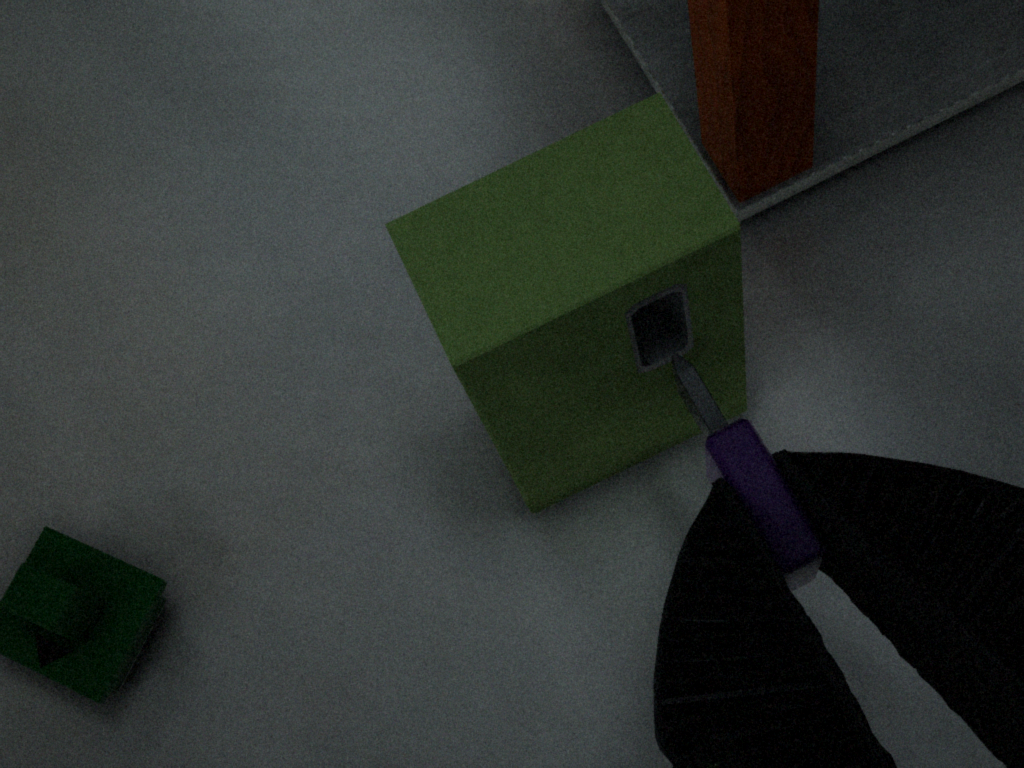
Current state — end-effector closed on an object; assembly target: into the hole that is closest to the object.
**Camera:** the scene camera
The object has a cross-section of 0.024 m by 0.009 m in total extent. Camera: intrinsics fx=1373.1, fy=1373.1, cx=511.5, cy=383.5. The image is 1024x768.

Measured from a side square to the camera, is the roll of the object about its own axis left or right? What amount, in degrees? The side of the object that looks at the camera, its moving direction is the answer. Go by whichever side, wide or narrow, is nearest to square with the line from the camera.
8° right
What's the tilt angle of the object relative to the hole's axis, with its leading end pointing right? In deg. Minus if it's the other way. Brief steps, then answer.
Leading end at (674, 360)
30 mm back along its center line: (758, 501)
If it were straight, that would be at (752, 501)
The difference has a component of 4.8 px right
At about 5.8 px/mm, that's 4.8 / 5.8 = 0.8 mm
Its back end leans asin(0.8 / 30) = 2° that way, so its leading end points left
Final answer: -2
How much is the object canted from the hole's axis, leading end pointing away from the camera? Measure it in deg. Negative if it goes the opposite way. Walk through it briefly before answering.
If it were straight, the object would be seen about 68° from end-on
It's seen about 73° from end-on
Its back end leans 73 - 68 = 5° away from the camera, so its leading end points toward the camera
Final answer: -5
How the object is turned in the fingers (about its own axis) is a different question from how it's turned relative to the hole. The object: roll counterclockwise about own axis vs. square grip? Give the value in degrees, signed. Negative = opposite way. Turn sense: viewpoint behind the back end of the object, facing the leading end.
1
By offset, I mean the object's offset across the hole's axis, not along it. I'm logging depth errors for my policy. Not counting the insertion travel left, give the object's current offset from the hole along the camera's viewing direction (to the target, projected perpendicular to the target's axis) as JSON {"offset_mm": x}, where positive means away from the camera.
{"offset_mm": 9.6}
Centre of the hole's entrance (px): (661, 330)
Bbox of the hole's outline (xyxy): [630, 287, 689, 369]
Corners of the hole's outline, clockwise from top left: (630, 312), (681, 287), (689, 346), (642, 369)
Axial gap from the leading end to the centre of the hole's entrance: 2.3 mm
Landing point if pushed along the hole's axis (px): (668, 350)
